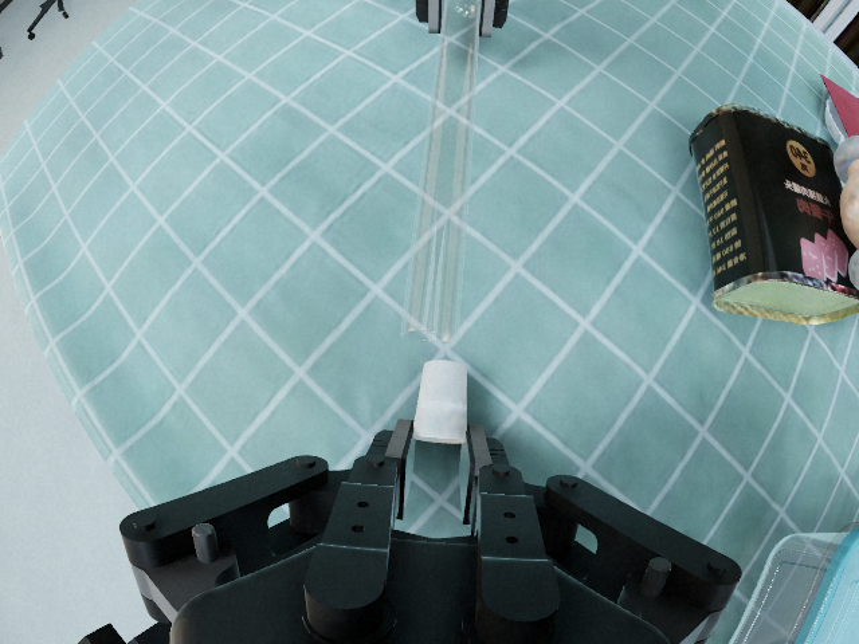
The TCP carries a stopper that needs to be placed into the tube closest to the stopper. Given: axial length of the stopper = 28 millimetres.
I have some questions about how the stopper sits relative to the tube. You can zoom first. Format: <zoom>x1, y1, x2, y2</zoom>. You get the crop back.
<zoom>340, 290, 530, 480</zoom>
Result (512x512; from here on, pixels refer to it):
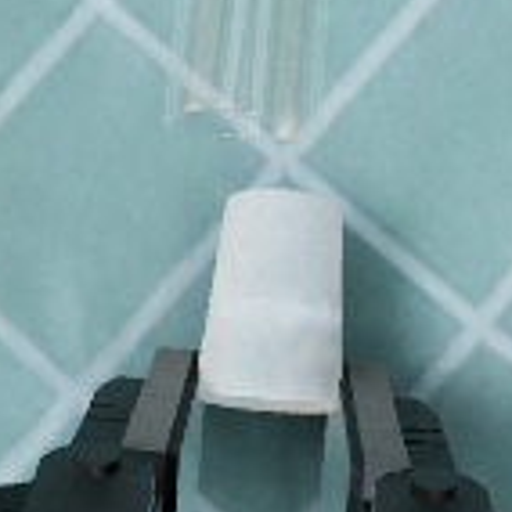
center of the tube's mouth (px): (240, 128)
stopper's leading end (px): (284, 203)
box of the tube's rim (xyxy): [170, 113, 310, 142]
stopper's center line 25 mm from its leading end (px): (269, 383)
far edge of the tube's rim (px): (240, 140)
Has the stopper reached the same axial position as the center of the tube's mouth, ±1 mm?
no
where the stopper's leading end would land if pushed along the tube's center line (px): (289, 148)
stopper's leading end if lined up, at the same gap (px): (234, 187)
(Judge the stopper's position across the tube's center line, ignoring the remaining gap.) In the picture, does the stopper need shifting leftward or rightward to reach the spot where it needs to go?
It needs shifting leftward.
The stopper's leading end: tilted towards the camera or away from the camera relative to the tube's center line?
away
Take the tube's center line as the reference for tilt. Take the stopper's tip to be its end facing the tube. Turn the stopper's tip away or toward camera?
toward
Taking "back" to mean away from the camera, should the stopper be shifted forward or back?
forward
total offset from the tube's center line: 13.6 mm
